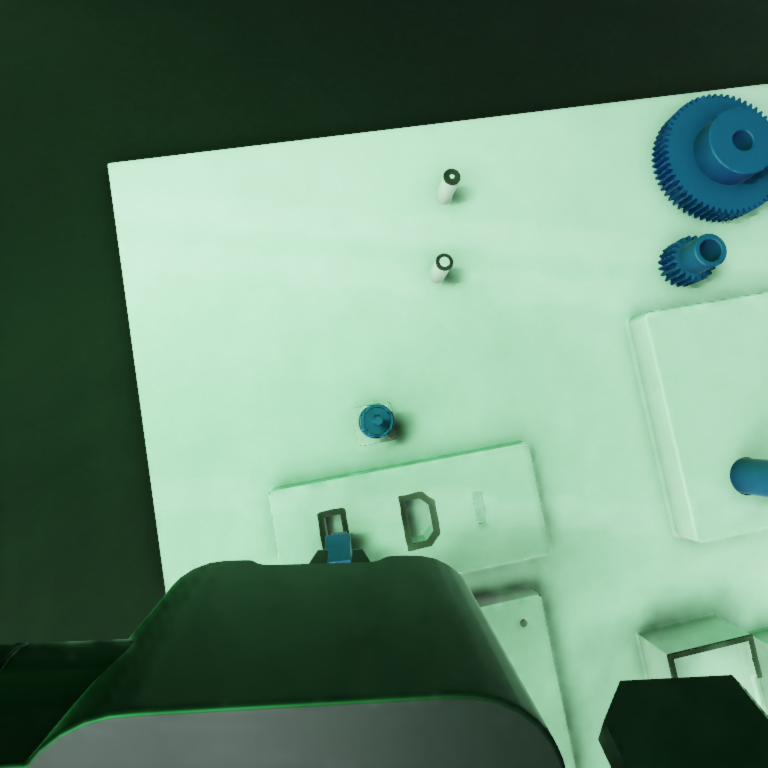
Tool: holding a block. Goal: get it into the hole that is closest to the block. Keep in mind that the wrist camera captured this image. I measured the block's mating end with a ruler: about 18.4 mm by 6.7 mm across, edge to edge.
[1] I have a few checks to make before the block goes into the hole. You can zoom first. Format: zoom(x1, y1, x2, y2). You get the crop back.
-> zoom(300, 480, 430, 610)
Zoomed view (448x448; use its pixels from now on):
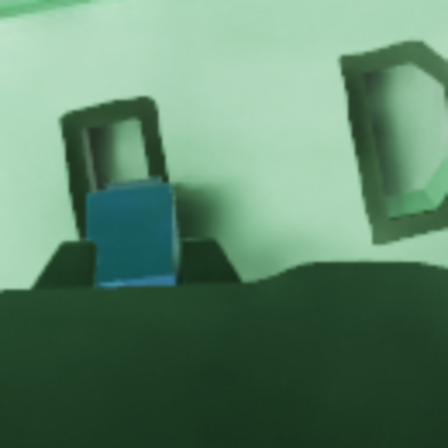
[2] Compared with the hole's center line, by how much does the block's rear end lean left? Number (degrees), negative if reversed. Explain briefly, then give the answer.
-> Leading end at (142, 257)
10 mm back along its center line: (139, 283)
If it were straight, that would be at (141, 281)
The difference has a component of 1.2 px left
At about 8.9 px/mm, that's 1.2 / 8.9 = 0.1 mm
Its rear end leans asin(0.1 / 10) = 1° that way, so its leading end points right
Answer: 1
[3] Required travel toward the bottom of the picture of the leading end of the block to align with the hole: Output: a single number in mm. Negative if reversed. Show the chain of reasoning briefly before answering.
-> Leading end at (142, 257), hole at (122, 202)
Gap along the axis ≈ 7.1 mm
Pushed straight in, it lands at (143, 241)
Its miss has a component of 40.1 px toward the bottom of the picture
Scale that way ≈ 8.32 px/mm
Offset = 40.1 / 8.32 = 4.8 mm
Answer: -4.8
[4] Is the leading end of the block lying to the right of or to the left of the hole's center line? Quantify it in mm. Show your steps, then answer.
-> Leading end at (142, 257), hole at (122, 202)
Gap along the axis ≈ 7.1 mm
Pushed straight in, it lands at (143, 241)
Its miss has a component of 20.9 px right
Scale that way ≈ 8.12 px/mm
Offset = 20.9 / 8.12 = 2.6 mm
Answer: right, 2.6 mm
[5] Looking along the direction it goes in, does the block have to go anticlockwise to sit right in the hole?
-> Yes
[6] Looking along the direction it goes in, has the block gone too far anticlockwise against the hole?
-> No
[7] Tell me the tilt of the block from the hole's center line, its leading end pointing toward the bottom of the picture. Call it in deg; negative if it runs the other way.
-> -1
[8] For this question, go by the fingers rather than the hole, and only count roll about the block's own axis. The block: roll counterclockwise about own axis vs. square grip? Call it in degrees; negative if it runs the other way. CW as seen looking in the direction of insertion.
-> 6
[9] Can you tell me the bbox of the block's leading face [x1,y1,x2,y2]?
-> [106, 175, 178, 339]
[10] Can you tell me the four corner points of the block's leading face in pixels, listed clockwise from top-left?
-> (106, 183), (161, 175), (178, 331), (123, 339)
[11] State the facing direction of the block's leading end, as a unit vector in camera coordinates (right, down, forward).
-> [-0.06, 0.08, 0.99]
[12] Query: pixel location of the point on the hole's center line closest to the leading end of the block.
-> (121, 216)
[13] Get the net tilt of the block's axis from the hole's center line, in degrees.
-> 1°
